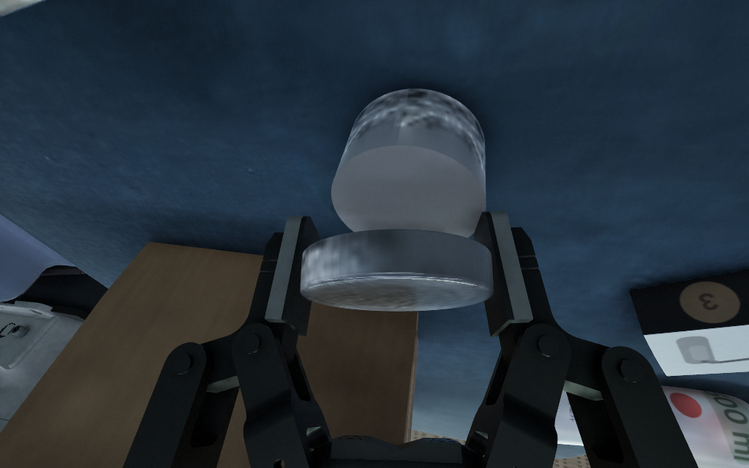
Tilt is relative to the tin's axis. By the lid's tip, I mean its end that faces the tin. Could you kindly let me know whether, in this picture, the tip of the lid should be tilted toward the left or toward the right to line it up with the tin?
The tip should be tilted toward the right.
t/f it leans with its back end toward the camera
false
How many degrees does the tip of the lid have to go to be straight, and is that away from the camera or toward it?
16°, away from the camera
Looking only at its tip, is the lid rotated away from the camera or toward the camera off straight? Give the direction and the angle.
Toward the camera, 16°
